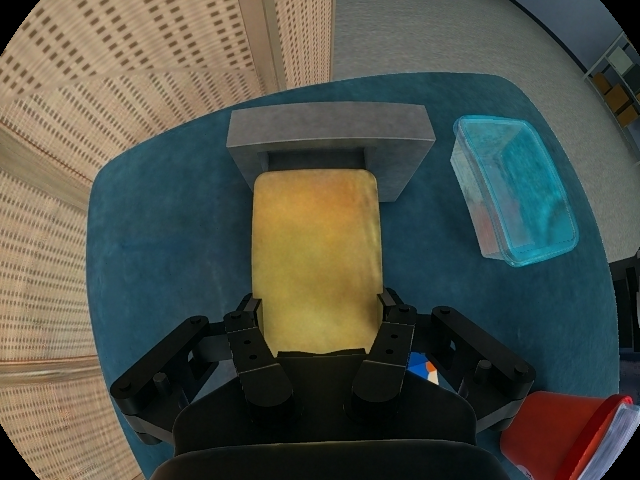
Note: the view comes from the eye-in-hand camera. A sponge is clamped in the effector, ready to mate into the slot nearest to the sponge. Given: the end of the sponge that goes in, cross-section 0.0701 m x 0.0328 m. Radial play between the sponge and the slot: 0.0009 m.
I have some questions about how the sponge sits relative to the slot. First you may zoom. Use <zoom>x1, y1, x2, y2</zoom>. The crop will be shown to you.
<zoom>140, 120, 460, 440</zoom>
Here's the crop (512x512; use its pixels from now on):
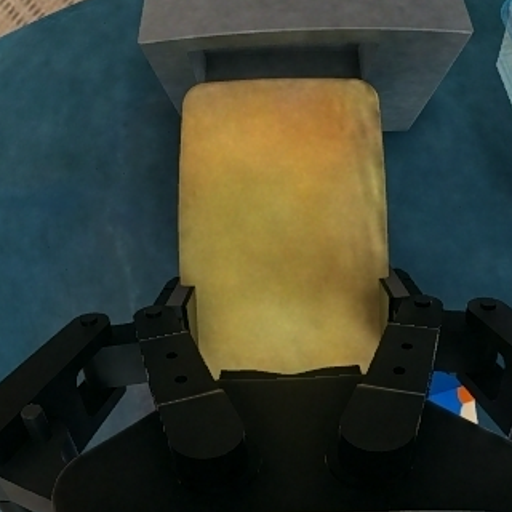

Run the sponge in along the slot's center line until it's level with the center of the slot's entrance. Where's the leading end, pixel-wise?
(277, 69)

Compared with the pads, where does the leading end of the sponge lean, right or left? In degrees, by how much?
0 deg

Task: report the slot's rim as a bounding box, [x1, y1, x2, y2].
[184, 42, 379, 94]

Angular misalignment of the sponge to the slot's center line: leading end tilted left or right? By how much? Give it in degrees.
Right, 1 deg

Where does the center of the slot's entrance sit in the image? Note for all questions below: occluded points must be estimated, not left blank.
(283, 68)

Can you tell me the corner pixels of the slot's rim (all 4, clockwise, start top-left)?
(184, 51), (379, 42), (364, 86), (202, 94)

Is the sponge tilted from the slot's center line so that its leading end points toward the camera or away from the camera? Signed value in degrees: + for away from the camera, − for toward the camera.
-5

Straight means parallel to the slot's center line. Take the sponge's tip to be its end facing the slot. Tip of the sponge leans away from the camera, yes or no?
No

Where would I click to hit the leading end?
(278, 94)

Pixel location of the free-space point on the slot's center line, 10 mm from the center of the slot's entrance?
(284, 90)

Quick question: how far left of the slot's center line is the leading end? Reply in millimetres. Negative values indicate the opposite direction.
2.2

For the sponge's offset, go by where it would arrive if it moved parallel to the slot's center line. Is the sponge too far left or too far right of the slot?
left

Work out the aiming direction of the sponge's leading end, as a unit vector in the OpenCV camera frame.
[-0.04, -0.99, 0.15]
